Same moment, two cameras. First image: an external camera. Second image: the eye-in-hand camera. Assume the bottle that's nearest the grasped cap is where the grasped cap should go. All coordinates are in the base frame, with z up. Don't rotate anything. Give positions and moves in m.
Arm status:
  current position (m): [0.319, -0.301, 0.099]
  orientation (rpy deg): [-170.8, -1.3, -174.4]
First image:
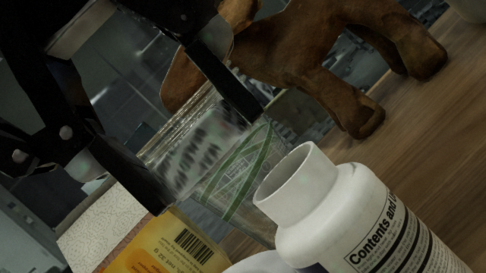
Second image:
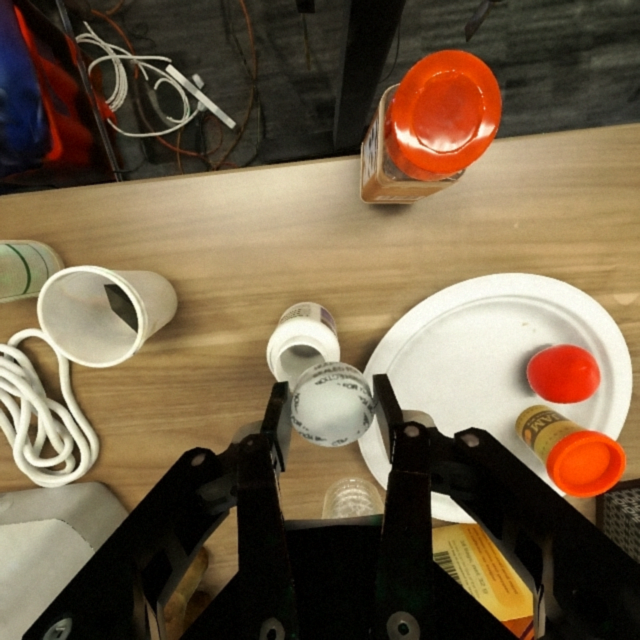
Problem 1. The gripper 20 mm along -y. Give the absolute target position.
[0.319, -0.321, 0.099]

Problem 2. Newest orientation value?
[-170.8, -1.3, -174.4]
